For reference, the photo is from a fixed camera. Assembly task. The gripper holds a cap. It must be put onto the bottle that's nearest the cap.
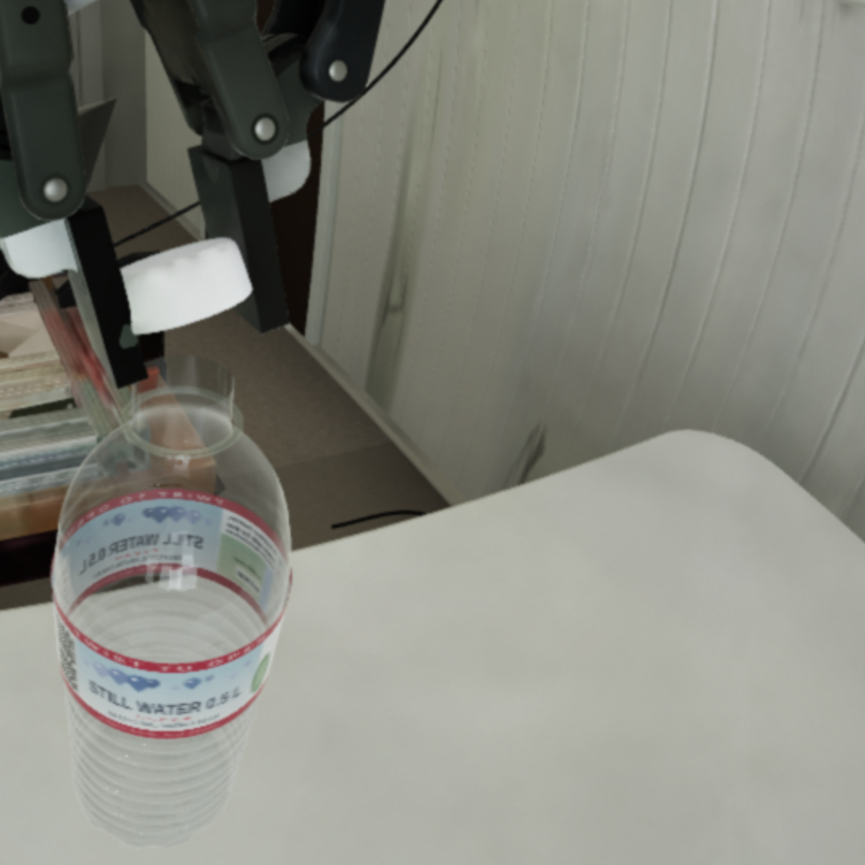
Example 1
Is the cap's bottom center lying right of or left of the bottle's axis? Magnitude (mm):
0.3 mm right

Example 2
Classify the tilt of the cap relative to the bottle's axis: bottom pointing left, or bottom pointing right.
Right

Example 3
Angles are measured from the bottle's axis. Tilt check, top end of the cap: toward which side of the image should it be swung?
Right

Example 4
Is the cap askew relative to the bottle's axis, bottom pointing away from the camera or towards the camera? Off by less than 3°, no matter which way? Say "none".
Towards

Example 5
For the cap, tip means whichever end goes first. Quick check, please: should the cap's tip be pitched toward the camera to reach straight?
No
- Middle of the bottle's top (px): [183, 380]
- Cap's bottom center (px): [186, 310]
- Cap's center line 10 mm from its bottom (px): [171, 264]
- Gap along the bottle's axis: 17.1 mm
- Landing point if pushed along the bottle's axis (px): [184, 381]
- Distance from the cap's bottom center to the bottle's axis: 0.5 mm
